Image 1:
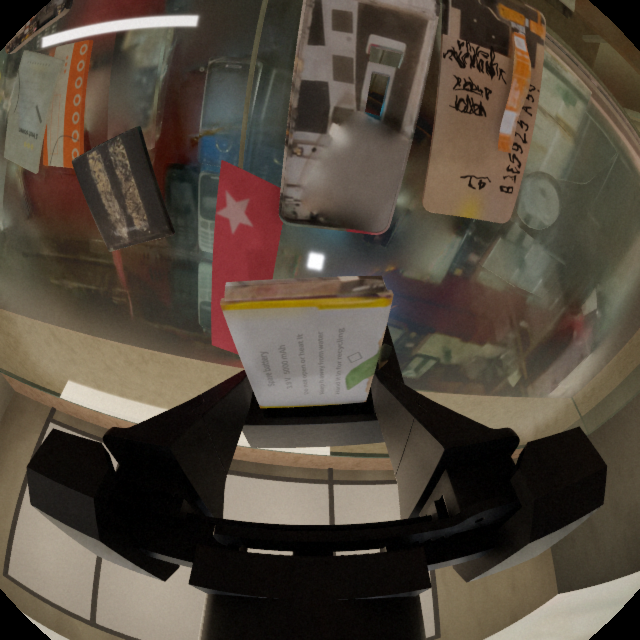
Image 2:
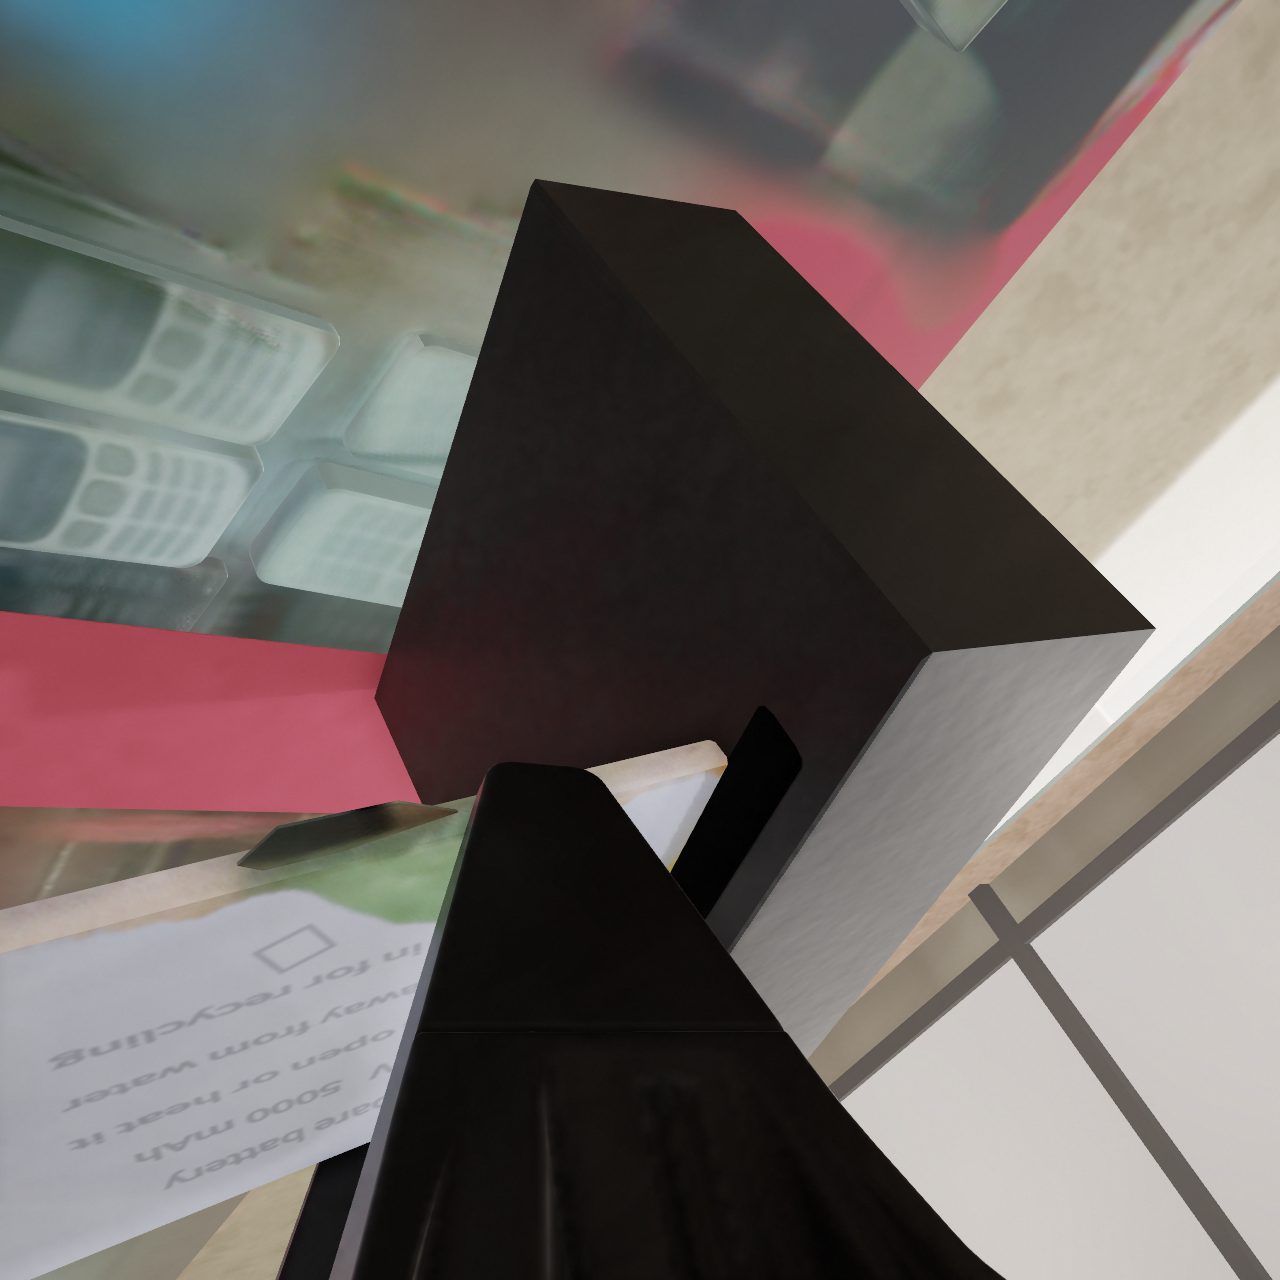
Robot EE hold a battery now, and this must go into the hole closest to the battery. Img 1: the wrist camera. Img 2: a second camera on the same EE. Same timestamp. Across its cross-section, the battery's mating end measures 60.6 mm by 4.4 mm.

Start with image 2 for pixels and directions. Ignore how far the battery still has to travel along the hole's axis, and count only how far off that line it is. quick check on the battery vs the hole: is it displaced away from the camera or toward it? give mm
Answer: away from the camera, 5.3 mm
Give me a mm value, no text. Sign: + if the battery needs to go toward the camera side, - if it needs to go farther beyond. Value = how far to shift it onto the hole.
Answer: 5.3
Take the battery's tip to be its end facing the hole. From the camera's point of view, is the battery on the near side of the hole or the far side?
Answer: The far side.
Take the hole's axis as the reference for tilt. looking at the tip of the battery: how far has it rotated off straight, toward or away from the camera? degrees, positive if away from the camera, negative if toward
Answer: +2°
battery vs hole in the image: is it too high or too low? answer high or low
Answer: high
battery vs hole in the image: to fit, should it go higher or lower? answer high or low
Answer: low
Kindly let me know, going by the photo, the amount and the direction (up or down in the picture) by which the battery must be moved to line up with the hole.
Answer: Down, 0.7 mm
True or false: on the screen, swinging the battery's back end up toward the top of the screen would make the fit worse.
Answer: False
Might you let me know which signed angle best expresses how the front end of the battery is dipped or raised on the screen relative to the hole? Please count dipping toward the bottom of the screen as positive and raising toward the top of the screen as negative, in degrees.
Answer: -4°
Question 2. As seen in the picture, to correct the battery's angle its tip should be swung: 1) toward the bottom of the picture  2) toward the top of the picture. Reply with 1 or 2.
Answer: 1
